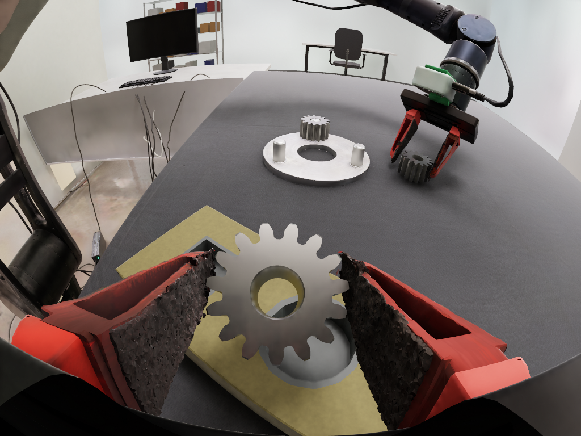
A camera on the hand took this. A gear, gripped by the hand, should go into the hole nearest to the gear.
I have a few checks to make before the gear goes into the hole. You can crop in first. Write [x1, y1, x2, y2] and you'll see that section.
[140, 156, 420, 436]
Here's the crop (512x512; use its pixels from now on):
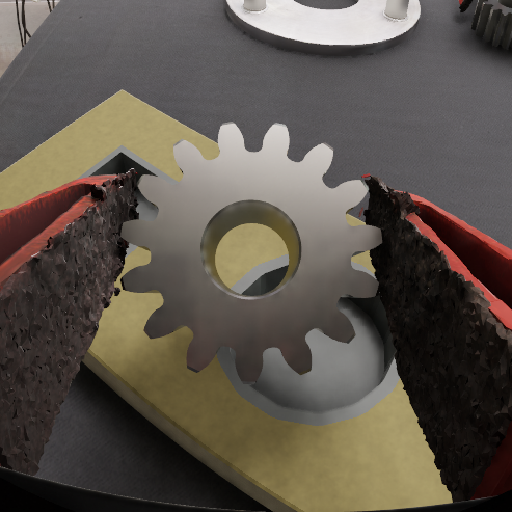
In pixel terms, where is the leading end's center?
(252,259)
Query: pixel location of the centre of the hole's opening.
(313,331)
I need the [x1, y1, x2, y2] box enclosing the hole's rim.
[229, 262, 396, 410]
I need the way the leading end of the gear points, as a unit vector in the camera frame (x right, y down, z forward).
[-0.04, 0.35, 0.94]
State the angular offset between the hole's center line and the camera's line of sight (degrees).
26
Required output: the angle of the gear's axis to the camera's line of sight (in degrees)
4
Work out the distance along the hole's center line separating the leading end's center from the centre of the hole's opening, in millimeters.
36.4
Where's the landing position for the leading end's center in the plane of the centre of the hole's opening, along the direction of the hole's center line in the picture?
(252,333)
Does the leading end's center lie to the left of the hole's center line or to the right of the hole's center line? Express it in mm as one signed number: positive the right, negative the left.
-16.0
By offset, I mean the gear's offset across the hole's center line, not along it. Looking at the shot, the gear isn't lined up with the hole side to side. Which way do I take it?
Right
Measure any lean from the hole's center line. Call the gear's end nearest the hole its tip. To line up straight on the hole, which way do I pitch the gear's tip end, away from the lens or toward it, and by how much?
Toward the lens, 29°
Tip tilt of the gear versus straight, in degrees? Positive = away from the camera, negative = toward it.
+29°
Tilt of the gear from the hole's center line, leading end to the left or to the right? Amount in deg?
4 degrees left
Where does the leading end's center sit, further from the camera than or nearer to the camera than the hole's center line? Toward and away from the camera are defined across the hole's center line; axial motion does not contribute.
Nearer
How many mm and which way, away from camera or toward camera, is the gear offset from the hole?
2.5 mm toward the camera.
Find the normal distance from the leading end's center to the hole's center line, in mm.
16.2
